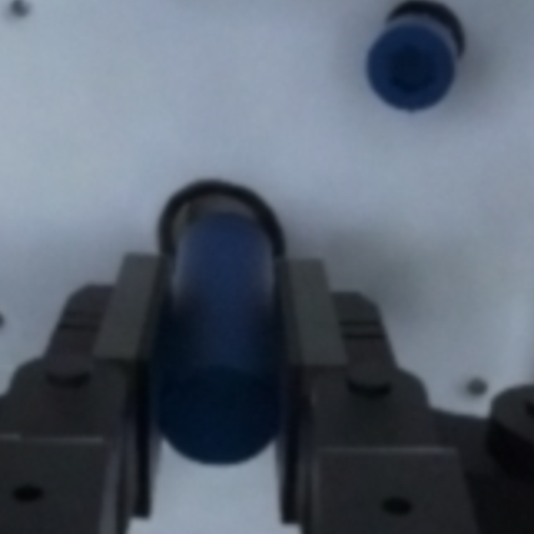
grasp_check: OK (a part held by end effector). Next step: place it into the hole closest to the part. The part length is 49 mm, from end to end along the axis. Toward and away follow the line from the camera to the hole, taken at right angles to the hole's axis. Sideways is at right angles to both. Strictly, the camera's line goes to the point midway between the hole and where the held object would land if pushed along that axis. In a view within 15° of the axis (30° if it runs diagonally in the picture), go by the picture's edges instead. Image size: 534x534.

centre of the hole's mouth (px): (219, 241)
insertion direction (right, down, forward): [0.25, -0.23, 0.94]
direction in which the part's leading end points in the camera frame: [0.01, -0.25, 0.97]
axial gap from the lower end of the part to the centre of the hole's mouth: 4 mm
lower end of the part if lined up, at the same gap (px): (213, 251)
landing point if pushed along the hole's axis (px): (231, 242)
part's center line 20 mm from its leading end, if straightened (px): (191, 307)
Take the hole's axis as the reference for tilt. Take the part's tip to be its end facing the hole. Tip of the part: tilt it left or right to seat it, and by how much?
Right by 12°
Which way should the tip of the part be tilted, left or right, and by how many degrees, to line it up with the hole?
Right, 12 degrees
